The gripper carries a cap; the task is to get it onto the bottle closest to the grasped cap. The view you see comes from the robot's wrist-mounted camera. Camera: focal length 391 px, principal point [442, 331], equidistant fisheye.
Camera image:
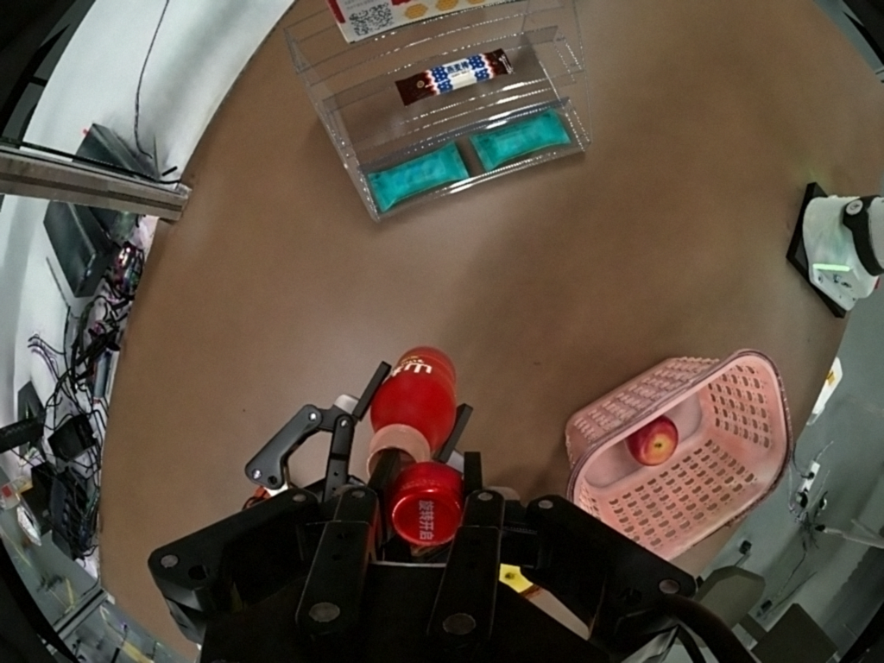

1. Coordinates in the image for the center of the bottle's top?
[393, 470]

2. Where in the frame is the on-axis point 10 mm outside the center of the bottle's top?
[389, 481]

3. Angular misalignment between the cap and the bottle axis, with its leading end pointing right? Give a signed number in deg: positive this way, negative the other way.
-2

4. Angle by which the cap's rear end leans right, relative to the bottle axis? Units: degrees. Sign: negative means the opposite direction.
+2

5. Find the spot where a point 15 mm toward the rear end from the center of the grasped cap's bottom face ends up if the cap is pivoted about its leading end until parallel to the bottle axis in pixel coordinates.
[426, 511]

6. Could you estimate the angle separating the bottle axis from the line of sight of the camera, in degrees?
29 degrees

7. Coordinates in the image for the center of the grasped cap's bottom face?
[429, 491]

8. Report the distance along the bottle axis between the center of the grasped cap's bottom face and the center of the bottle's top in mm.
12.7 mm

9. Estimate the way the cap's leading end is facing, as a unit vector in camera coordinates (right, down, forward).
[0.03, -0.18, 0.98]

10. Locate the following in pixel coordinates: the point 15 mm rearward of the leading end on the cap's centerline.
[427, 513]

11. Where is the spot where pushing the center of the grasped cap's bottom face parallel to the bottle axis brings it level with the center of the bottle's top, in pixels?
[432, 476]
